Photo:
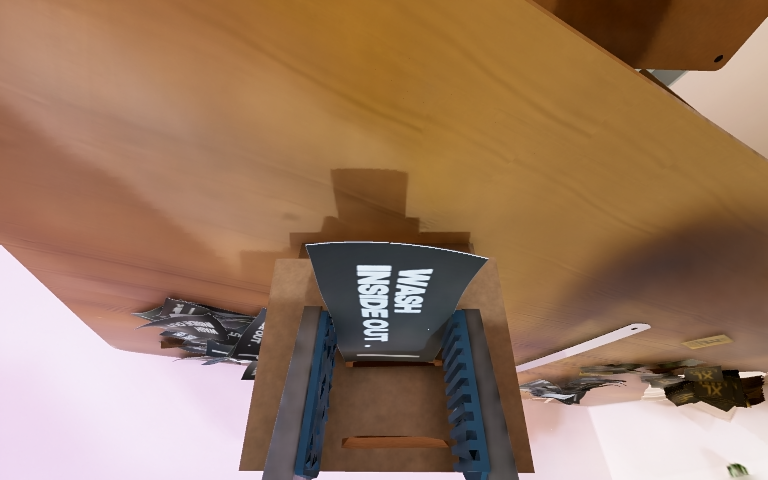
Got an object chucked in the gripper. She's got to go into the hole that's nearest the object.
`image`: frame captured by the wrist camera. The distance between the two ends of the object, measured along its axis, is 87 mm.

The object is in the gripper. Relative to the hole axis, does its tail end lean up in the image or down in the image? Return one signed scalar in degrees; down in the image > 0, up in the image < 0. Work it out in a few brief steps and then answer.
Leading end at (388, 361)
50 mm back along its center line: (391, 316)
If it were straight, that would be at (387, 351)
The difference has a component of 35.7 px up in the image
At about 3.38 px/mm, that's 35.7 / 3.38 = 10.6 mm
Its tail end leans asin(10.6 / 50) = 12° that way, so its leading end points down in the image
Final answer: -12

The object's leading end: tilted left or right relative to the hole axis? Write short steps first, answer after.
Leading end at (388, 361)
50 mm back along its center line: (391, 316)
If it were straight, that would be at (387, 351)
The difference has a component of 4.3 px right
At about 3.24 px/mm, that's 4.3 / 3.24 = 1.3 mm
Its tail end leans asin(1.3 / 50) = 1° that way, so its leading end points left
Final answer: left

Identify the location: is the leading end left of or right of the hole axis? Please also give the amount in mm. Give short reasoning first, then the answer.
Leading end at (388, 361), hole at (393, 361)
Gap along the axis ≈ 0.3 mm
Pushed straight in, it lands at (388, 361)
Its miss has a component of 5.0 px left
Scale that way ≈ 2.2 px/mm
Offset = 5.0 / 2.2 = 2.3 mm
Final answer: left, 2.3 mm
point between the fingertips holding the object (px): (390, 324)
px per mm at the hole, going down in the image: 2.4
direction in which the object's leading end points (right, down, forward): [0.00, 0.62, 0.79]
